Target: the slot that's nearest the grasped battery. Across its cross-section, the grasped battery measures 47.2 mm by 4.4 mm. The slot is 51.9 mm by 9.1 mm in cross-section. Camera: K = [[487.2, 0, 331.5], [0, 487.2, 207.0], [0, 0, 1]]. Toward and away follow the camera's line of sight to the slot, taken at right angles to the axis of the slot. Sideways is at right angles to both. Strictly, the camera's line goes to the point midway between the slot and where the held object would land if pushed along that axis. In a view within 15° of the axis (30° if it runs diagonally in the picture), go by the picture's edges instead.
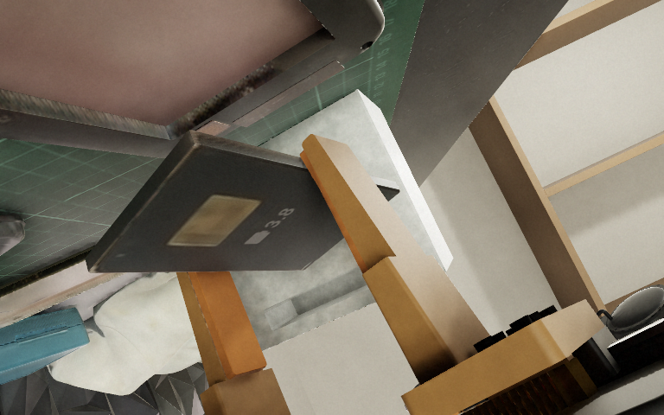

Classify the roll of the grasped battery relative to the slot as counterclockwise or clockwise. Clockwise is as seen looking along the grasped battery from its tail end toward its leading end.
counterclockwise
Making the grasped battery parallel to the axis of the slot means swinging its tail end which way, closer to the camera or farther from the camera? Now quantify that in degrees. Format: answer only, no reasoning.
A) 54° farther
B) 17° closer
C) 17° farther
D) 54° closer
B
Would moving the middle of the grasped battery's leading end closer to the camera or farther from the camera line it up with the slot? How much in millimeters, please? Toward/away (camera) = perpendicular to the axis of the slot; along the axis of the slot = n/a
farther, 23.5 mm
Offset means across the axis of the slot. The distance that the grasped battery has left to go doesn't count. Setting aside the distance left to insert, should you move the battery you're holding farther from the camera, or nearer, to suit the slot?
Farther
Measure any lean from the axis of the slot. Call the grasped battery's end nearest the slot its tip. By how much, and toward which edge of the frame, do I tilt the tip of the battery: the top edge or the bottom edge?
14° toward the top edge
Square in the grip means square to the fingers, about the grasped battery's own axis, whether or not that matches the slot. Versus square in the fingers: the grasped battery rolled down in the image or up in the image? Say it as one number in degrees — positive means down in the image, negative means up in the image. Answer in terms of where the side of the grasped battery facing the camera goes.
0
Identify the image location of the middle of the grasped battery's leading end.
(347, 228)
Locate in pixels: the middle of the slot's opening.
(324, 295)
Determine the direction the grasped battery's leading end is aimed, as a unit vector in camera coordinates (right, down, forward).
[0.62, 0.09, 0.78]
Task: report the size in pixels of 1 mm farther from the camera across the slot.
2.5
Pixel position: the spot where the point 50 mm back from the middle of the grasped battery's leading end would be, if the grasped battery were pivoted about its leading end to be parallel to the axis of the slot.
(290, 240)
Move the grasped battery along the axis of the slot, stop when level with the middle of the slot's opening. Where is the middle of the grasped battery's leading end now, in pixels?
(360, 226)
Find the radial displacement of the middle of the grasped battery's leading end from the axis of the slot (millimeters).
29.7 mm
